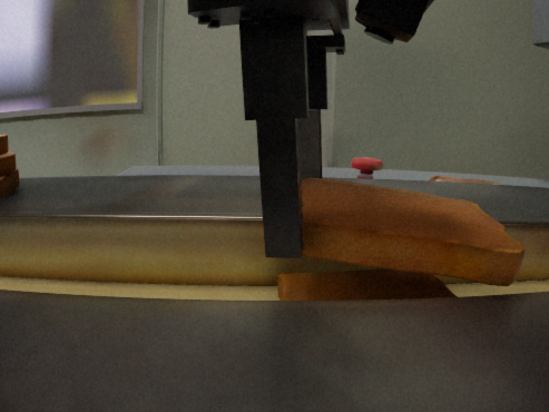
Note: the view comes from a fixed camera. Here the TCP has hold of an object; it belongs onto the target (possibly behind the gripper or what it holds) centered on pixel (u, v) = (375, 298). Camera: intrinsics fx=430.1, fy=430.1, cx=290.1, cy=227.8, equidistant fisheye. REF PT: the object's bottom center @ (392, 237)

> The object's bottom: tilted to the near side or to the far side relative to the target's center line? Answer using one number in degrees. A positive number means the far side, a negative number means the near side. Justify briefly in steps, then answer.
Bottom at (392, 237)
10 mm back along its center line: (396, 214)
If it were straight, that would be at (395, 214)
The difference has a component of 0.0 px to the near side
At about 0.61 px/mm, that's 0.0 / 0.61 = 0.0 mm
Its back end leans asin(0.0 / 10) = 0° that way
Answer: 0
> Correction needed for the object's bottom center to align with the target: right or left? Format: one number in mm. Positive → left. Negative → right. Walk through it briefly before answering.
Bottom at (392, 237), target at (375, 298)
Gap along the axis ≈ 28.3 mm
Pushed straight on, it lands at (385, 298)
Its miss has a component of 10.6 px right
Scale that way ≈ 2.26 px/mm
Offset = 10.6 / 2.26 = 4.7 mm
Answer: 4.7
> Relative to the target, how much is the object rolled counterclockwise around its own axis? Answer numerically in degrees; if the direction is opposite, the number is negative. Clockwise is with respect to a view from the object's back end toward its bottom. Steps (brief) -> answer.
Across its bottom, its midline runs from (285, 221) to (496, 253)
Matched to the target, that would run from (283, 232) to (484, 241)
So it's rolled about 18° clockwise
Answer: -18
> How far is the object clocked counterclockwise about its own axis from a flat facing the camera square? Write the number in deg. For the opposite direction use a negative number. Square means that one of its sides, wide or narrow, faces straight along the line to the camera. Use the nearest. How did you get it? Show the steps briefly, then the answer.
Across its bottom, its midline runs from (285, 221) to (496, 253)
Square to the camera, that would run from (287, 219) to (498, 256)
So it's rolled about 4° counterclockwise
Answer: 4
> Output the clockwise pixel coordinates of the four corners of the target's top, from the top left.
(274, 270), (428, 266), (494, 329), (290, 345)
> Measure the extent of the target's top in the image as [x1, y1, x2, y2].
[274, 266, 494, 345]
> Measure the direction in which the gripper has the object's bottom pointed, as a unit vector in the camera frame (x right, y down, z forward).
[-0.09, 0.94, 0.32]
